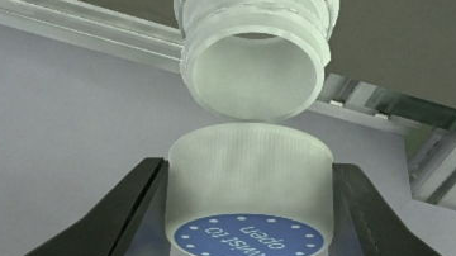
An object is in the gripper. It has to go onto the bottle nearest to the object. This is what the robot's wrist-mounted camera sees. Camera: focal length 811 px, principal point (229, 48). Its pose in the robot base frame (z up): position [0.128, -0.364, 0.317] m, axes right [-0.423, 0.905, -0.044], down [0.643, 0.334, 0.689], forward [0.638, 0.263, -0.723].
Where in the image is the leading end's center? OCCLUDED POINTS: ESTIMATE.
(250, 159)
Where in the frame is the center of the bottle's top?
(254, 79)
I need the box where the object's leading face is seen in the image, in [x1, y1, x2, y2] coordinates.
[168, 121, 333, 191]
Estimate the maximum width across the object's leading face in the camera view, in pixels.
165 px
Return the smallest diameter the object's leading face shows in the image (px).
69 px
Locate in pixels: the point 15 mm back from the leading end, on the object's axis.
(248, 238)
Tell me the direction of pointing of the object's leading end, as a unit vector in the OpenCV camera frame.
[0.04, -0.84, 0.54]
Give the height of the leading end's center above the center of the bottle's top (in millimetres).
6.2 mm
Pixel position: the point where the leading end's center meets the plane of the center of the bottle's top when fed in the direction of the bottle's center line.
(251, 134)
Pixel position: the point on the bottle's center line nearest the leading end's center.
(253, 104)
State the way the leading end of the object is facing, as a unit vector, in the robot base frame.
[-0.22, -0.11, -0.97]
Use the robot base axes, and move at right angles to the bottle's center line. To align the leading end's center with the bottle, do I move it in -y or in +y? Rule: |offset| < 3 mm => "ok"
-y
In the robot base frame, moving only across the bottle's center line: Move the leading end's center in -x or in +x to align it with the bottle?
-x
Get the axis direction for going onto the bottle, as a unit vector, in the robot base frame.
[0.00, 0.00, -1.00]
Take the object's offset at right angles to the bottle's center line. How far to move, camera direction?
15.0 mm toward the camera.
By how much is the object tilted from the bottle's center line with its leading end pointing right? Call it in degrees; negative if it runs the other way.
0
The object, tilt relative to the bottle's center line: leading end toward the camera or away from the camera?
toward
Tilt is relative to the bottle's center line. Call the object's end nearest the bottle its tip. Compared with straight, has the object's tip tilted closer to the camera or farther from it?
Closer to the camera.
